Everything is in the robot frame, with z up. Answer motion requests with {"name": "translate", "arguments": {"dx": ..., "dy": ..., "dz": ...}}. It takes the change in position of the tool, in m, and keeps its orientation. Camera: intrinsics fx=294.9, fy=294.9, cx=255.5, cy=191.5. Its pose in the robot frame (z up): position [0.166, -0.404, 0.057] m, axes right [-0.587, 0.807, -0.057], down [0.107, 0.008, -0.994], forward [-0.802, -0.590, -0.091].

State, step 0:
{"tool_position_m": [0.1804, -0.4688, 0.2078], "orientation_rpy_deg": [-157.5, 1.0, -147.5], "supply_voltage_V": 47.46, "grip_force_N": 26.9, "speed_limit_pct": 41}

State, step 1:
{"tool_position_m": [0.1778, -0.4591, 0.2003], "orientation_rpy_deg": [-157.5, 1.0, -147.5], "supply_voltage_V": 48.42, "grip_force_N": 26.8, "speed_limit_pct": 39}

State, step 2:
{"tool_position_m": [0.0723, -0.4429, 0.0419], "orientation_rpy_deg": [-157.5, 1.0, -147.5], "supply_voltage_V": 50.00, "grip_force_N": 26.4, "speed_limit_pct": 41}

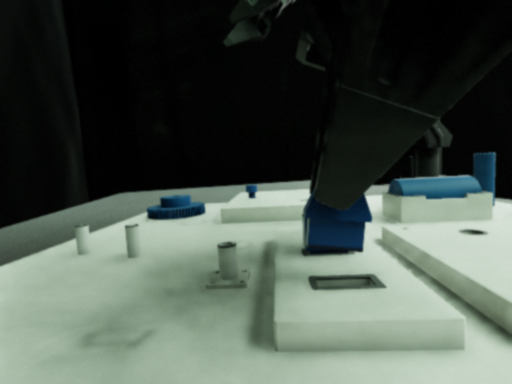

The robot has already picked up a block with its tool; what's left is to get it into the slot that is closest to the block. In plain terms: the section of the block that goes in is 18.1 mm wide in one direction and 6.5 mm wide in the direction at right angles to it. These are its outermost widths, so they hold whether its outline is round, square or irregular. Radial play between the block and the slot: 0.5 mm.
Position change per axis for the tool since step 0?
[-0.1081, 0.0259, -0.1659]

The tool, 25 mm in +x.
{"name": "translate", "arguments": {"dx": 0.0250, "dy": 0.0000, "dz": 0.0000}}

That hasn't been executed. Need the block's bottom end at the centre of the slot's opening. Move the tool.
{"name": "translate", "arguments": {"dx": -0.0016, "dy": 0.0030, "dz": -0.0121}}
